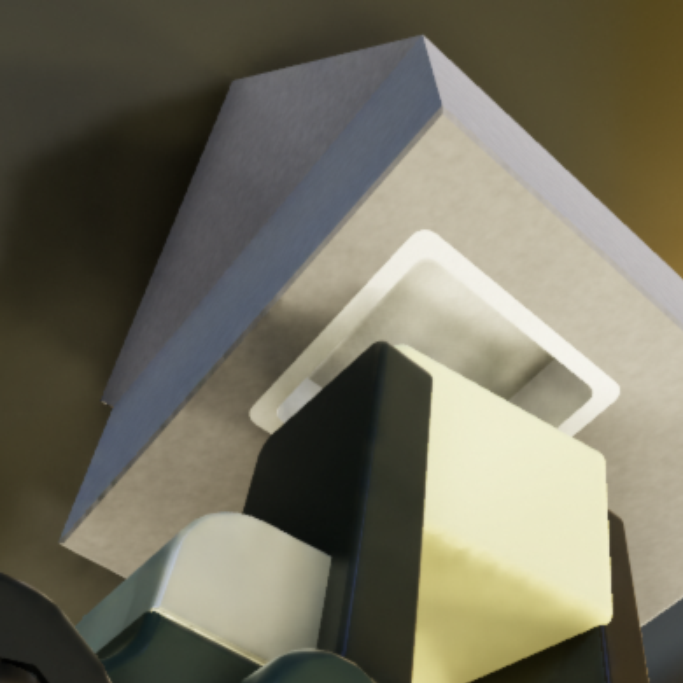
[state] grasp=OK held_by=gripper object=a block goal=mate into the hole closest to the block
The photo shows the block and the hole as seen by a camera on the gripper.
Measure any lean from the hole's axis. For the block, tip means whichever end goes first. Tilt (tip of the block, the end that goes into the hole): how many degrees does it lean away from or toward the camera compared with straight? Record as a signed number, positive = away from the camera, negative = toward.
-9°
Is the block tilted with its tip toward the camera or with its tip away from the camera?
It's tilted 9° with its tip toward the camera.
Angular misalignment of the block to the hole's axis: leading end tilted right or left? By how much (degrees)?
11° right
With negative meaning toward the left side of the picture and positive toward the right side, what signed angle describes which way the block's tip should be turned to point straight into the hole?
-11°
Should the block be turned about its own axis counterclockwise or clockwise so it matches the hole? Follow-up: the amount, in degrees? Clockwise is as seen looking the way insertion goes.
9° clockwise
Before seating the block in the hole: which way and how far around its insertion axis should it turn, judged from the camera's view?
clockwise 9°
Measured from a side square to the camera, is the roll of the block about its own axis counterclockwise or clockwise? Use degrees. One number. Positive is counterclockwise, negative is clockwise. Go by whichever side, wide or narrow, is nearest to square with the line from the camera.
-28
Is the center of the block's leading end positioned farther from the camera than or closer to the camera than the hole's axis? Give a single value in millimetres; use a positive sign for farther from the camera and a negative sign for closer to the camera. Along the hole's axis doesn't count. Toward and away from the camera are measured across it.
+2.9
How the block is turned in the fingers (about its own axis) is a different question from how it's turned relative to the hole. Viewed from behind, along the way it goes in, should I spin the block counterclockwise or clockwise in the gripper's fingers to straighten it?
clockwise
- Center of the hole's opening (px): [434, 403]
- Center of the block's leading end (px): [439, 462]
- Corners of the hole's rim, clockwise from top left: [425, 252], [598, 392], [442, 526], [271, 414]
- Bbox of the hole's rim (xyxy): [271, 252, 598, 526]
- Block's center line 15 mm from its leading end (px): [425, 568]
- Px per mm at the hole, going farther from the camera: 6.7
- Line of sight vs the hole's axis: 34°
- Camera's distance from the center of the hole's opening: 10.9 cm
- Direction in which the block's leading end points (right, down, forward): [0.13, -0.70, 0.70]
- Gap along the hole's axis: 8.0 mm
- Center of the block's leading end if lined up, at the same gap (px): [439, 442]
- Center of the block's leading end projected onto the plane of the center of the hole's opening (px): [434, 423]
